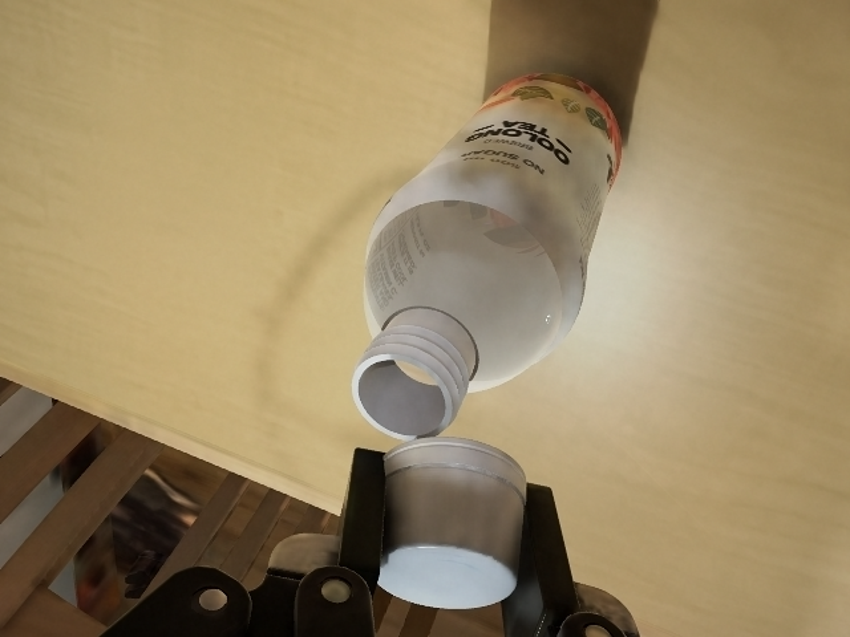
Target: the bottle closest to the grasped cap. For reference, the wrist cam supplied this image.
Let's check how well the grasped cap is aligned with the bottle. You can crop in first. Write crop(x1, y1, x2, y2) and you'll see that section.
crop(270, 260, 640, 630)
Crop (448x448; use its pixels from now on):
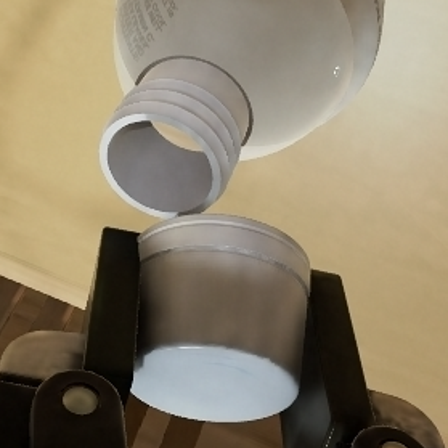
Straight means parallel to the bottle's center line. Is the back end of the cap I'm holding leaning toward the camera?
No.
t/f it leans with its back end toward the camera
false
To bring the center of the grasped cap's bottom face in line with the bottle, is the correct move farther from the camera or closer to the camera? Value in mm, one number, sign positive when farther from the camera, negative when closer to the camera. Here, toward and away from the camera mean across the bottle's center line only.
-2.6
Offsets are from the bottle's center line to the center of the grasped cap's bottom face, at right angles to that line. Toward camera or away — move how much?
2.6 mm toward the camera.
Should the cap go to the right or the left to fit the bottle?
It should go to the left.
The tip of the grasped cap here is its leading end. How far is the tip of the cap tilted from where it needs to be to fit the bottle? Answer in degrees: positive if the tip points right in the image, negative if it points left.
-16°
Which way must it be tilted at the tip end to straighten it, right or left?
right
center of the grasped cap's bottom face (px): [219, 263]
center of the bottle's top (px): [158, 168]
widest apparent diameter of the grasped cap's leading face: 181 px
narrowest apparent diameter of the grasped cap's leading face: 95 px
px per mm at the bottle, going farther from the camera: 3.9
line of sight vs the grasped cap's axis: 59°
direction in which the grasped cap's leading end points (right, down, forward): [0.10, -0.72, 0.68]
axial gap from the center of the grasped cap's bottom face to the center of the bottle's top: 12.8 mm
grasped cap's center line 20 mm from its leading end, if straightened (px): [185, 346]
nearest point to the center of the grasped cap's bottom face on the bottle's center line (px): [135, 209]
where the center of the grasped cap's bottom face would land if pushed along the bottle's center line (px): [237, 219]
